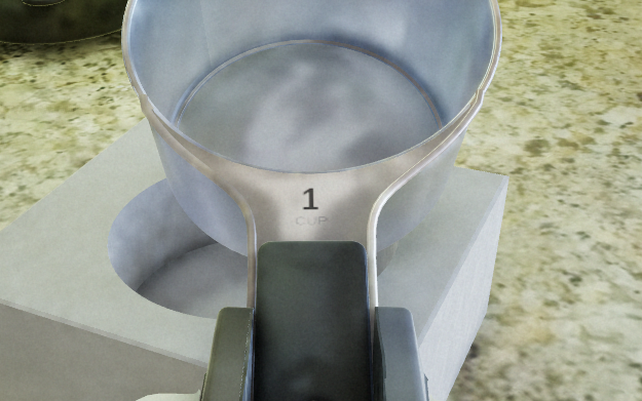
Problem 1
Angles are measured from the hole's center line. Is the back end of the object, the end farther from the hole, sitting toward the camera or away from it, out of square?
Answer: Toward the camera
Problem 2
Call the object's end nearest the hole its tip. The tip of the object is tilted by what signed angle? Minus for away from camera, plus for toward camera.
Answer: -25°
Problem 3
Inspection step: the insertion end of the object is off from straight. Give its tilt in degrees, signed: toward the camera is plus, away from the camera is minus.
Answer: -25°
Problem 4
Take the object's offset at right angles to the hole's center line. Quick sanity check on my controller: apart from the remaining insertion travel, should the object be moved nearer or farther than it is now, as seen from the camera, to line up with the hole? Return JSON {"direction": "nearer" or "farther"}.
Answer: {"direction": "nearer"}
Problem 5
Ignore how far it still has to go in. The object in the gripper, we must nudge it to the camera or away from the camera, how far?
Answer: To the camera, 7 mm.
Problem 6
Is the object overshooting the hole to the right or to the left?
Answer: right
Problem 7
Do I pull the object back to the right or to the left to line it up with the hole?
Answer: left
